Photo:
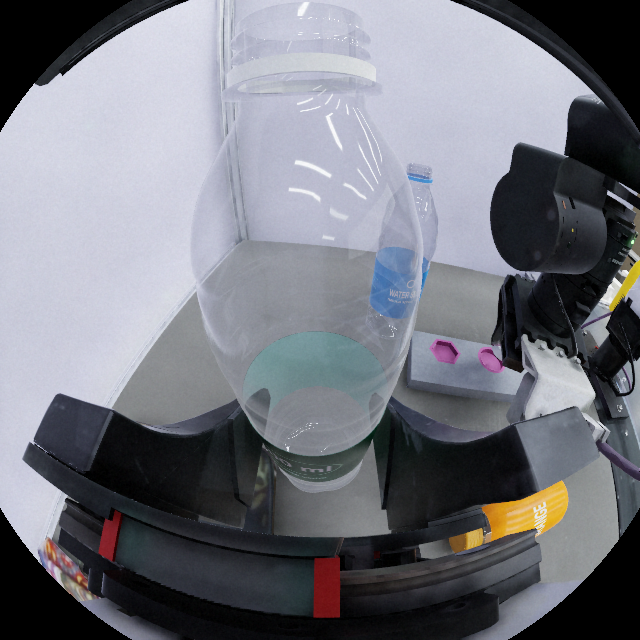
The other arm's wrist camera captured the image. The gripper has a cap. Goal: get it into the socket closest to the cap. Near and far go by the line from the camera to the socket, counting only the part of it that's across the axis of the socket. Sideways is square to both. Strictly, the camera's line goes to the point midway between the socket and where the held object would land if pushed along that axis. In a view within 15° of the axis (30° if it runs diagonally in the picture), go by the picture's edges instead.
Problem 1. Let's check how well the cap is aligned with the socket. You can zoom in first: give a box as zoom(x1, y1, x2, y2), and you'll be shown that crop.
zoom(440, 310, 540, 410)
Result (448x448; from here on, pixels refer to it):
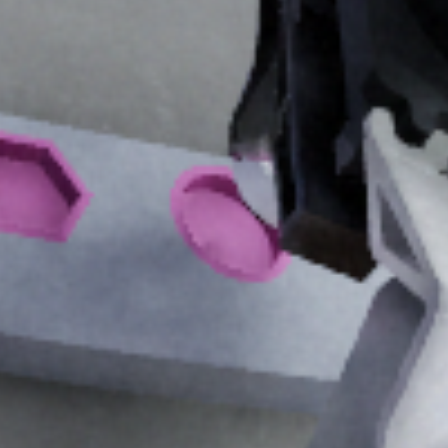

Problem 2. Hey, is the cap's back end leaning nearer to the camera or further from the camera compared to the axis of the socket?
Nearer

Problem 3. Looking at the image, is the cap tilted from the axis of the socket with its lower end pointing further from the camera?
Yes

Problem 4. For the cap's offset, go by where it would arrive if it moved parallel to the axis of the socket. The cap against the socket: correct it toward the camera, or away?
away
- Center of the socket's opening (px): (232, 221)
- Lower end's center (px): (281, 183)
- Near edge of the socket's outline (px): (208, 254)
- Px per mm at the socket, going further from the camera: 2.1
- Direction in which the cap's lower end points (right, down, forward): [0.04, 0.68, 0.73]
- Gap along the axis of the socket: 28.6 mm
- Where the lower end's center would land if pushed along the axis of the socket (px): (235, 247)
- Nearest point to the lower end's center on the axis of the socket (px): (277, 157)
